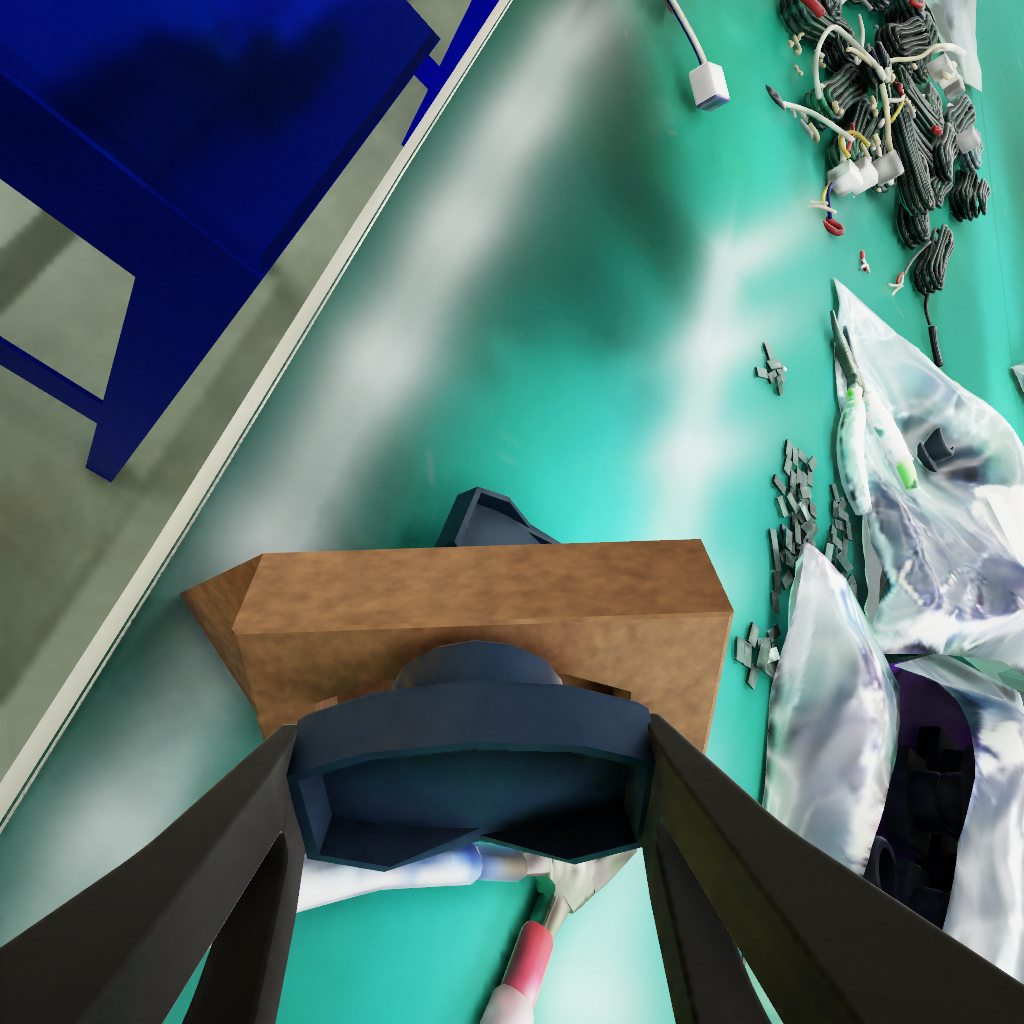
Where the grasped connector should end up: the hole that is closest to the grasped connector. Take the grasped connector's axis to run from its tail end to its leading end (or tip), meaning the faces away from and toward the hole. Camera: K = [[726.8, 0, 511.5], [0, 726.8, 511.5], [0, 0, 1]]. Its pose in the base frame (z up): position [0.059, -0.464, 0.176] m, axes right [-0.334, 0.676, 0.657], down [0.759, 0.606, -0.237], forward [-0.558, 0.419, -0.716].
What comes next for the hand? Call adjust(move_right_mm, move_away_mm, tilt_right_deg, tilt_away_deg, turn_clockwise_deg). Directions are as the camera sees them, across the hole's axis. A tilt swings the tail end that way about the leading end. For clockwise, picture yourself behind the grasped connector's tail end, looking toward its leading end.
adjust(-0.2, 16.5, 0, -1, 0)
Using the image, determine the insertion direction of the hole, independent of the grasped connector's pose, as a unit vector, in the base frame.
[-0.86, 0.00, -0.50]
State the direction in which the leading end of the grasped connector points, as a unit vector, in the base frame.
[-0.88, -0.01, -0.48]
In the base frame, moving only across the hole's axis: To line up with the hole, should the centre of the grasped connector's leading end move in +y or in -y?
+y
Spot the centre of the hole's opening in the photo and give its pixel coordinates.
(475, 741)
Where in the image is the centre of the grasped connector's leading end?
(477, 687)
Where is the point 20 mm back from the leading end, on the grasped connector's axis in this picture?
(476, 791)
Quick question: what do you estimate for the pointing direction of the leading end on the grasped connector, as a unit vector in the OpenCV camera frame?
[-0.03, -0.56, 0.83]
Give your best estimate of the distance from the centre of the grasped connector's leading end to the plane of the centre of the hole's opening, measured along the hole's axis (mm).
2.6 mm
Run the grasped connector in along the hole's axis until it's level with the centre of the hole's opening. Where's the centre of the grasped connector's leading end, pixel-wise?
(477, 675)
